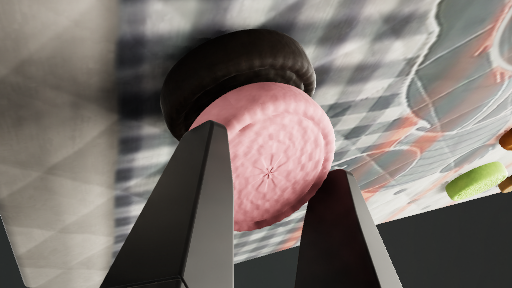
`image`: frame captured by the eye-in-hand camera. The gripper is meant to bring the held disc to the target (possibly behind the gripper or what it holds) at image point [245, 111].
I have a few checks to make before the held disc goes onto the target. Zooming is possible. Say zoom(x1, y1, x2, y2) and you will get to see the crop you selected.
zoom(120, 0, 380, 260)
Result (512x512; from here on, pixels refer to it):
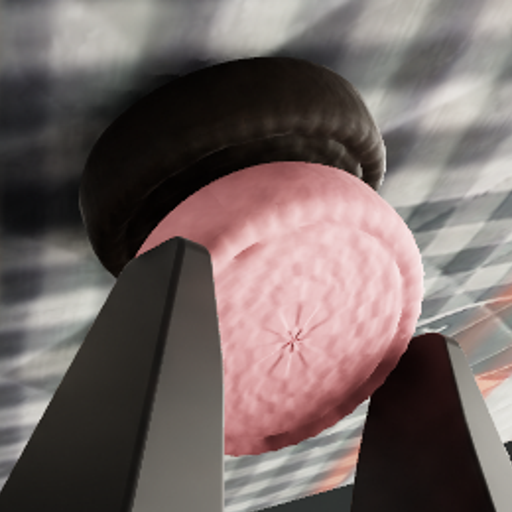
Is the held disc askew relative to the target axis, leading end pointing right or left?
Left
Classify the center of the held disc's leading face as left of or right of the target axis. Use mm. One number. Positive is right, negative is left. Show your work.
Leading end at (258, 295), target at (247, 220)
Gap along the axis ≈ 11.1 mm
Pushed straight on, it lands at (232, 225)
Its miss has a component of 16.2 px left
Scale that way ≈ 7.4 px/mm
Offset = 16.2 / 7.4 = 2.2 mm
Answer: -2.2
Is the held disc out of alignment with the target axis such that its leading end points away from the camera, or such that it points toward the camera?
Away
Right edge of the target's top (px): (389, 166)
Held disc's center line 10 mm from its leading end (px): (293, 339)
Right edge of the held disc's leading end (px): (386, 225)
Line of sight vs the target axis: 60°
